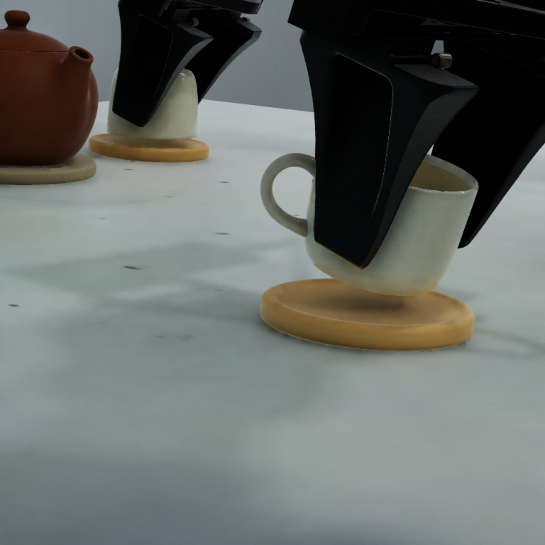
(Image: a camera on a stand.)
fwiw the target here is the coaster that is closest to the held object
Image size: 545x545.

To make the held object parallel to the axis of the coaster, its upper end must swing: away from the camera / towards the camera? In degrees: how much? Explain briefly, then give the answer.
If it were straight, the held object would be seen about 78° from end-on
It's seen about 72° from end-on
Its upper end leans 78 - 72 = 6° towards the camera, so its bottom points away from the camera
=> 6° away
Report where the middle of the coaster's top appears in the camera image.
(367,304)
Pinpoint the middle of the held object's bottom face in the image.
(369,273)
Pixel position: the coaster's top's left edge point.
(261,294)
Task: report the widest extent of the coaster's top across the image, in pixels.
214
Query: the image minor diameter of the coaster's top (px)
48
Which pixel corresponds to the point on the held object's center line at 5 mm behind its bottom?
(373,259)
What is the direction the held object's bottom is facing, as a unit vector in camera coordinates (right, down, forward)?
[-0.24, 0.92, 0.32]
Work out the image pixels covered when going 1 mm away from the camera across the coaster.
0.7
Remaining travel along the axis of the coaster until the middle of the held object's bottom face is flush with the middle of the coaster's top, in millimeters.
10.3 mm
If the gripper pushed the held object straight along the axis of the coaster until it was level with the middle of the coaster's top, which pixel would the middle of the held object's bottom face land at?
(366,302)
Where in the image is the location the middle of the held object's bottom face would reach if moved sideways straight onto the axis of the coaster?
(370,275)
